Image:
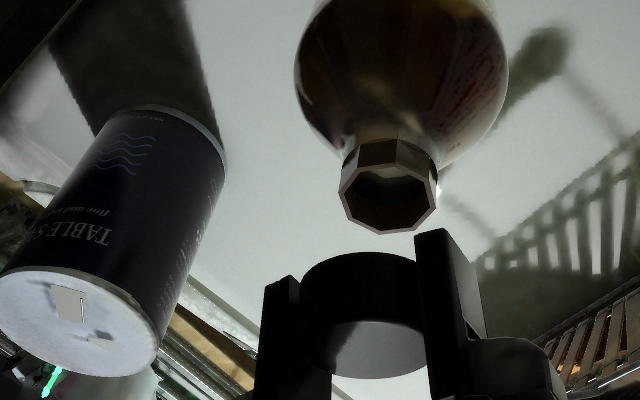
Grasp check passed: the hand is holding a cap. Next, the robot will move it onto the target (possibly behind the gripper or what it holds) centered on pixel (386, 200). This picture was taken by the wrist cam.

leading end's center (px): [367, 289]
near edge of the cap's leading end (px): [372, 250]
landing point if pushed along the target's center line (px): [376, 206]
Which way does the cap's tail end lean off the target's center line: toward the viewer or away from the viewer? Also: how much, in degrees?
8.7° away
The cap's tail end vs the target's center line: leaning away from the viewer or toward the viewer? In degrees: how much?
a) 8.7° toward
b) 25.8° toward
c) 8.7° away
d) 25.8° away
c
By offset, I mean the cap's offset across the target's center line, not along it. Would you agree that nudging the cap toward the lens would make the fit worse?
No
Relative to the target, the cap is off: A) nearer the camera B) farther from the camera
B
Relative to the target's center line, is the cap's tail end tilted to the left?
no
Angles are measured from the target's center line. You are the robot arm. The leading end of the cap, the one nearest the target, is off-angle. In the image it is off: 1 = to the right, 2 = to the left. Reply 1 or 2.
2
